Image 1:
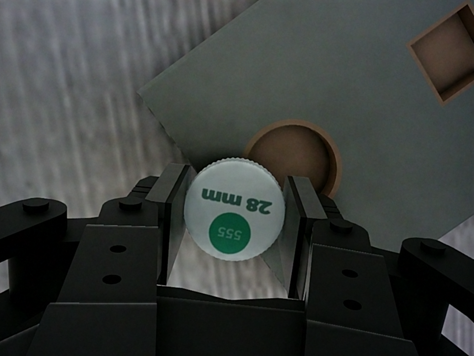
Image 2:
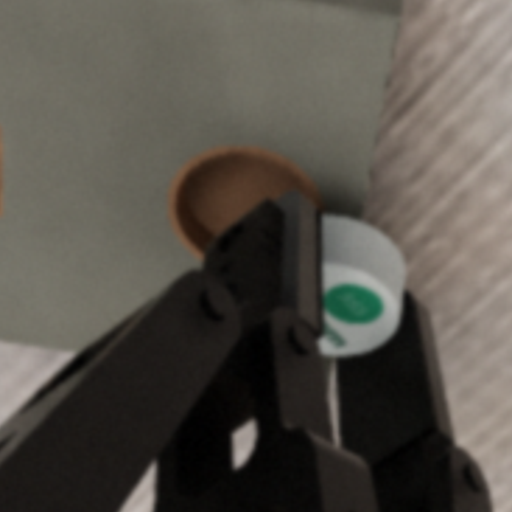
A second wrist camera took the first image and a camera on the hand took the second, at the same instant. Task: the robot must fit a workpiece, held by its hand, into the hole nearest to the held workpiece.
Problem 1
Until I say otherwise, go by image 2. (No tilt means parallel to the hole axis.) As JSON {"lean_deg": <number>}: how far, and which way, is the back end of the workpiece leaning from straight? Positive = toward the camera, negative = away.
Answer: {"lean_deg": -10.8}
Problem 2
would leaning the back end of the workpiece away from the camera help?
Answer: no
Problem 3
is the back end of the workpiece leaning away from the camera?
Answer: yes
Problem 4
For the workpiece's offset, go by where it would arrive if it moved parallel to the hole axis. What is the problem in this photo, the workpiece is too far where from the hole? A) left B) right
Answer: B
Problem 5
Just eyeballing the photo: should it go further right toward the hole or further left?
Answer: It should go further left.
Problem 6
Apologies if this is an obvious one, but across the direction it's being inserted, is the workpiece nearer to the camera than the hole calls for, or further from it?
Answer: further
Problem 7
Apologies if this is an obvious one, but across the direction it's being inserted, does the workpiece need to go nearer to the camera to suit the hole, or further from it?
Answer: nearer
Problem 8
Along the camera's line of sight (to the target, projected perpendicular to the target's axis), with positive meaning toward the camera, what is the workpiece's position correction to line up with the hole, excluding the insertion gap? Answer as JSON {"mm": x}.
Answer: {"mm": 2}
